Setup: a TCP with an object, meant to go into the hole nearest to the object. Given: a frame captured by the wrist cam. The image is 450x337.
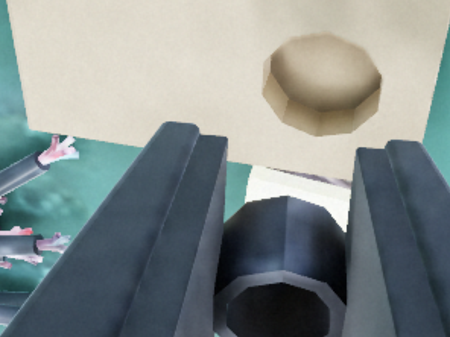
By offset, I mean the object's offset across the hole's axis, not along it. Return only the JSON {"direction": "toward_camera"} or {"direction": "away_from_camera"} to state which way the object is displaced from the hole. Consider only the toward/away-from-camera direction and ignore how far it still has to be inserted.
{"direction": "away_from_camera"}
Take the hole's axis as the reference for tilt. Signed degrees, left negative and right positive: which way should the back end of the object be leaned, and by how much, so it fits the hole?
-7°
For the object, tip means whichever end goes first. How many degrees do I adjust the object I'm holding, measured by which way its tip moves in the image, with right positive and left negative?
7°
